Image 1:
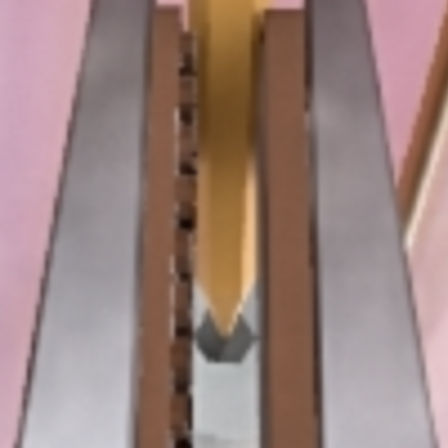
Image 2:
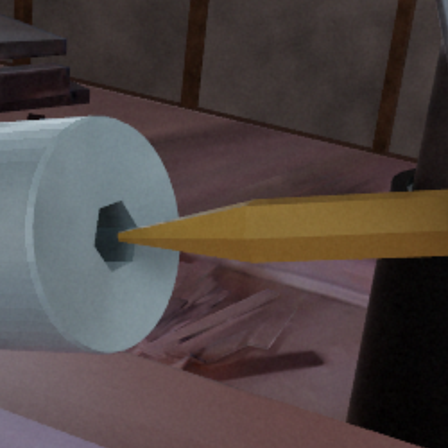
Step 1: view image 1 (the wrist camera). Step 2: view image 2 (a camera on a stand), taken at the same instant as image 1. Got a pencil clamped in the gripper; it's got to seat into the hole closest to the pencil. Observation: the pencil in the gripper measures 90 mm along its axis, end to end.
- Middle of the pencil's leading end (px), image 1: (224, 334)
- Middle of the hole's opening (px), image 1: (223, 336)
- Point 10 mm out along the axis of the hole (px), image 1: (239, 295)
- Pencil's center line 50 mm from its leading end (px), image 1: (228, 50)
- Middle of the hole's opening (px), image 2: (116, 235)
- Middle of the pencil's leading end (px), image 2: (119, 236)
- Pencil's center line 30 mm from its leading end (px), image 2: (419, 223)
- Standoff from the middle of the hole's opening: 0.0004 m
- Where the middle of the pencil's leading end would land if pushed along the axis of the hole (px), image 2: (116, 236)
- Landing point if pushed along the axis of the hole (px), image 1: (223, 336)
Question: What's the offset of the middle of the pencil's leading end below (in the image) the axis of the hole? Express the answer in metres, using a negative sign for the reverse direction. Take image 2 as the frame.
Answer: 0.0001
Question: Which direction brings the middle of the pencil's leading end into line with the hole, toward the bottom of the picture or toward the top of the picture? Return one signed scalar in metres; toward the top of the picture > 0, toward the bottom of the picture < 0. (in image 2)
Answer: 0.0001
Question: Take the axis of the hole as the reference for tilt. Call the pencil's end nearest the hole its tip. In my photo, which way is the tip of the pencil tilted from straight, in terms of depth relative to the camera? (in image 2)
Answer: Toward the camera
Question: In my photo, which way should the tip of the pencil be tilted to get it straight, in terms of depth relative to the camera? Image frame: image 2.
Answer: Away from the camera
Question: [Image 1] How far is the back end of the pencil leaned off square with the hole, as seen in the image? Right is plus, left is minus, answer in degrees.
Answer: -8.8°
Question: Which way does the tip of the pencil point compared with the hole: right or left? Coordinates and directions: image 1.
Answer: Right
